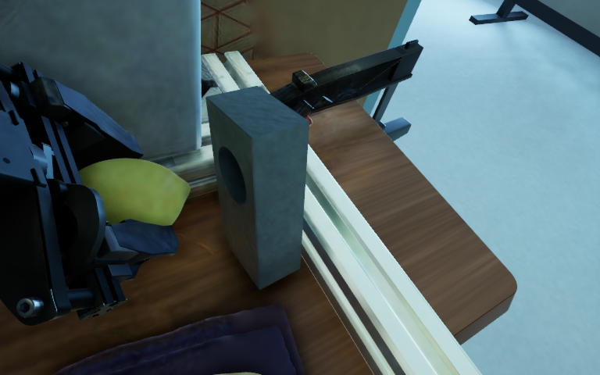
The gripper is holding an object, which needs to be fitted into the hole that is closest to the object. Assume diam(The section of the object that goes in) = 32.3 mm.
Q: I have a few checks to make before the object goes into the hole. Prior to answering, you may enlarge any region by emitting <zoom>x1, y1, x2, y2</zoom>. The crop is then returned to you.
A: <zoom>50, 60, 290, 300</zoom>
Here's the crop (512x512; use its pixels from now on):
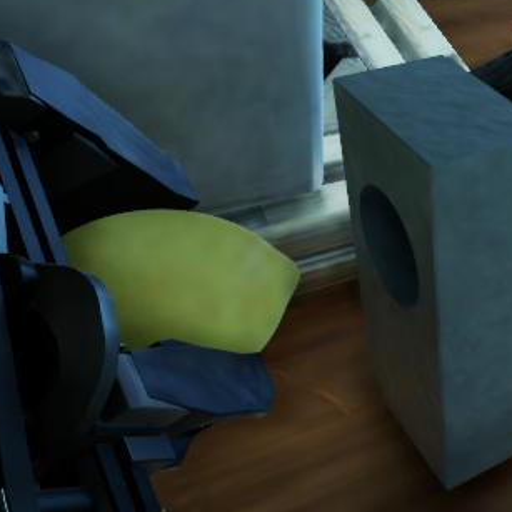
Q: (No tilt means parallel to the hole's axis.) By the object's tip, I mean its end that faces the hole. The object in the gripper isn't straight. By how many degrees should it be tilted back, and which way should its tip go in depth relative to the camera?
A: 11.1°, tip toward the camera
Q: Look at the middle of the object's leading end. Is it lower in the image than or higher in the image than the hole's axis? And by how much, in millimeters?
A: Higher, 1.7 mm
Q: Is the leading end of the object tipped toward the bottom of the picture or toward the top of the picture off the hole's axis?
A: Down
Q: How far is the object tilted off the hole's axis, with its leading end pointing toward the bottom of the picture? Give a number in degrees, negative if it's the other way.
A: 4.9
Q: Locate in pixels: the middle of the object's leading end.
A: x=298, y=271
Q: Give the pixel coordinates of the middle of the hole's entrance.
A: x=388, y=248
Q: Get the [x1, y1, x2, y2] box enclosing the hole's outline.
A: [359, 184, 418, 309]
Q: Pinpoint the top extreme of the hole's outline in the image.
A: x=365, y=185
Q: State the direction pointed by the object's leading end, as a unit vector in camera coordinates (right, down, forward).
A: [0.74, -0.23, 0.64]
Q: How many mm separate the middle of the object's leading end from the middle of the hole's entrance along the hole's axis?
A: 23.1 mm
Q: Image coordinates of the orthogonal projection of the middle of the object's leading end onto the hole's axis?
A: x=300, y=278
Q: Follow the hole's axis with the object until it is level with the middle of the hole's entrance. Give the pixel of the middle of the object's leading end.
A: x=385, y=242
